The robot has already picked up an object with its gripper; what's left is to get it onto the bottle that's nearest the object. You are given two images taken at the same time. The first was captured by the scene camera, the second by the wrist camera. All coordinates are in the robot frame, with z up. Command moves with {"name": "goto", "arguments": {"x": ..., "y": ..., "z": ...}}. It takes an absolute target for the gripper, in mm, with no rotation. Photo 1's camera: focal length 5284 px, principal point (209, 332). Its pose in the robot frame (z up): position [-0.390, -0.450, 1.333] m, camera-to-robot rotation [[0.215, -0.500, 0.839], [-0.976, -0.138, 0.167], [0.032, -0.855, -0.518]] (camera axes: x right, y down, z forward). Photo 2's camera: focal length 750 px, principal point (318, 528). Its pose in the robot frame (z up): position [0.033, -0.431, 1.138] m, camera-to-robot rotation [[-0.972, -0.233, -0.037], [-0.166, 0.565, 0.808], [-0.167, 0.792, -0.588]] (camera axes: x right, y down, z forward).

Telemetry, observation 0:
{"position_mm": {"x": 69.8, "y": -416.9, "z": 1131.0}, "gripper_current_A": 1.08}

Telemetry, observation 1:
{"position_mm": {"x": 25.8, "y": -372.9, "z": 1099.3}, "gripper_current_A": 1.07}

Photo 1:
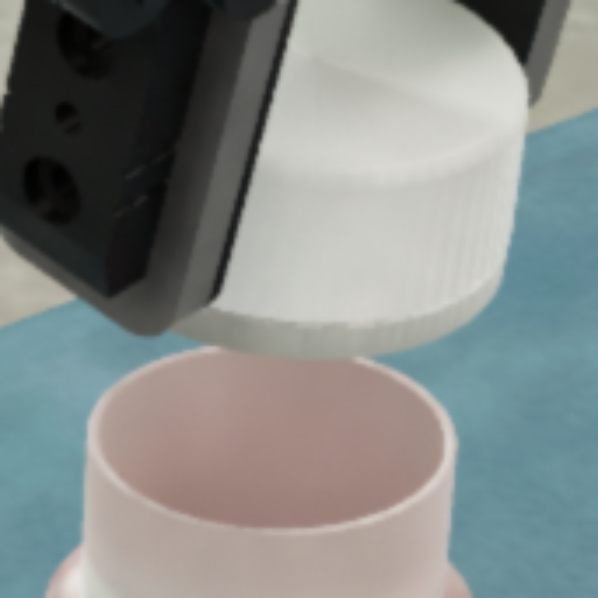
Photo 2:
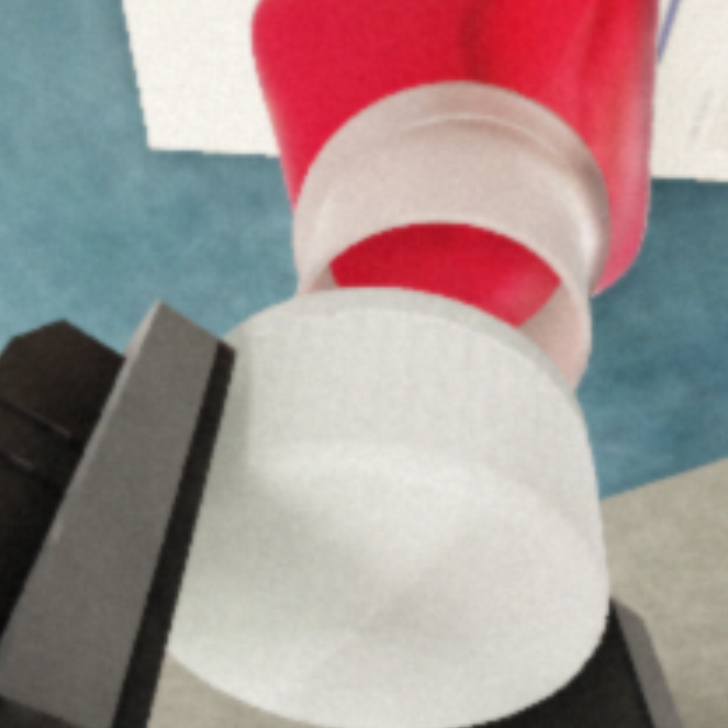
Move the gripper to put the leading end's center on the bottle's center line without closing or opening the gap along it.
{"name": "goto", "arguments": {"x": 21.4, "y": -373.5, "z": 1099.3}}
